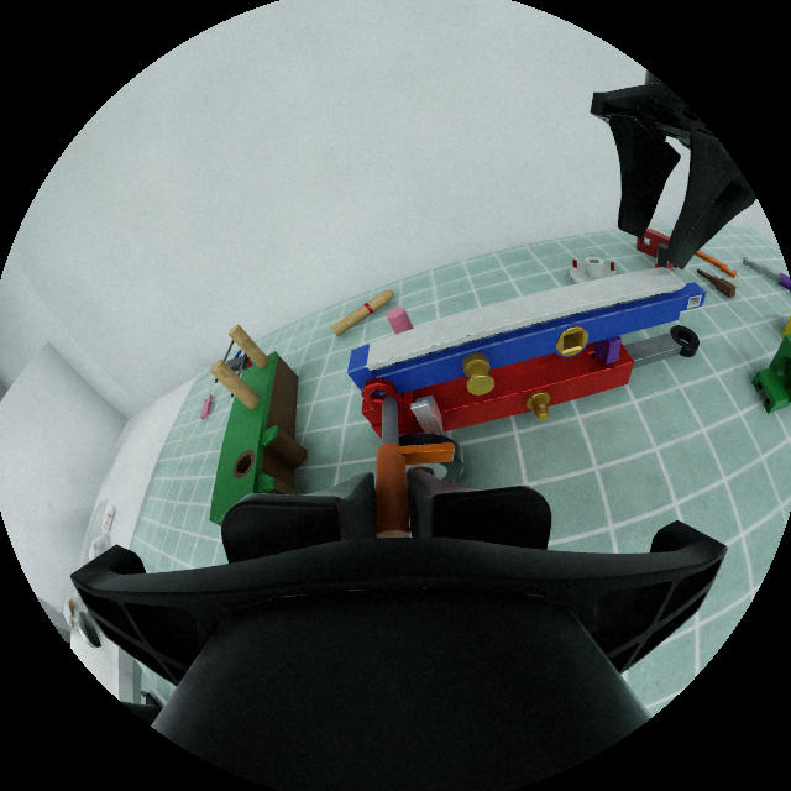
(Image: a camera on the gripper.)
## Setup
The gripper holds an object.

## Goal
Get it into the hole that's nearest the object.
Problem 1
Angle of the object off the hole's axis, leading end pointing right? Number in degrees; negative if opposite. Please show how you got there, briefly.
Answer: Leading end at (389, 398)
50 mm back along its center line: (391, 474)
If it were straight, that would be at (384, 481)
The difference has a component of 5.7 px right
At about 2.23 px/mm, that's 5.7 / 2.23 = 2.6 mm
Its back end leans asin(2.6 / 50) = 3° that way, so its leading end points left
Answer: -3

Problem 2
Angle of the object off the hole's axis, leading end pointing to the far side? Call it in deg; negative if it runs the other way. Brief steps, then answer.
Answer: If it were straight, the object would be seen about 50° from end-on
It's seen about 42° from end-on
Its back end leans 50 - 42 = 8° to the near side, so its leading end points to the far side
Answer: 8

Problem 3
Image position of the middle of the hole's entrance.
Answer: (379, 396)

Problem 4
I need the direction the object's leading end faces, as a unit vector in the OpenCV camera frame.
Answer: [-0.03, -0.66, 0.75]

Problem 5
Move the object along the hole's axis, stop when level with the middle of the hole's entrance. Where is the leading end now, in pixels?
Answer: (389, 396)
